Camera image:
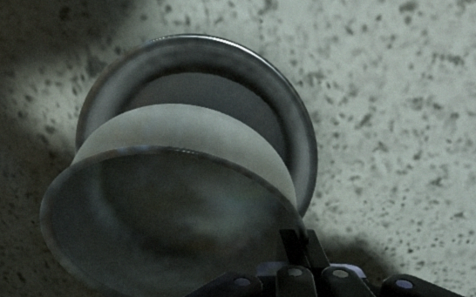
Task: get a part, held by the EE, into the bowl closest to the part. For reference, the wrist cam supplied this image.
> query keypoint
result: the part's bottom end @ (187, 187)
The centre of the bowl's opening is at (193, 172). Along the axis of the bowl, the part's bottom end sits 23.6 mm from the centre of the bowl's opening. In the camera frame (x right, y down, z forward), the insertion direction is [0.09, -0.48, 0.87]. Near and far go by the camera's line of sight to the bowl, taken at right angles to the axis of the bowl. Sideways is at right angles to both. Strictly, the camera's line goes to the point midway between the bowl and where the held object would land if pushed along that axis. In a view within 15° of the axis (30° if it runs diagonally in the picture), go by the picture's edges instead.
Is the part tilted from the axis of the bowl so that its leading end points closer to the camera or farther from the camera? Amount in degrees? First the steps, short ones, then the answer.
If it were straight, the part would be seen about 23° from end-on
It's seen about 44° from end-on
Its tail end leans 44 - 23 = 21° farther from the camera, so its leading end points closer to the camera
So: closer, 21°

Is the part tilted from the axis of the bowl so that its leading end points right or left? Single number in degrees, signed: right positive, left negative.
-10
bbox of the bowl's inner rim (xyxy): [80, 43, 311, 269]
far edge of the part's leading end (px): (157, 238)
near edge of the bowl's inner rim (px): (248, 57)
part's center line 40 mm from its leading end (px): (176, 251)
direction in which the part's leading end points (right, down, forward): [0.07, -0.78, 0.62]
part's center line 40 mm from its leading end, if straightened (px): (171, 222)
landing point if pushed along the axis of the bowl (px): (194, 172)
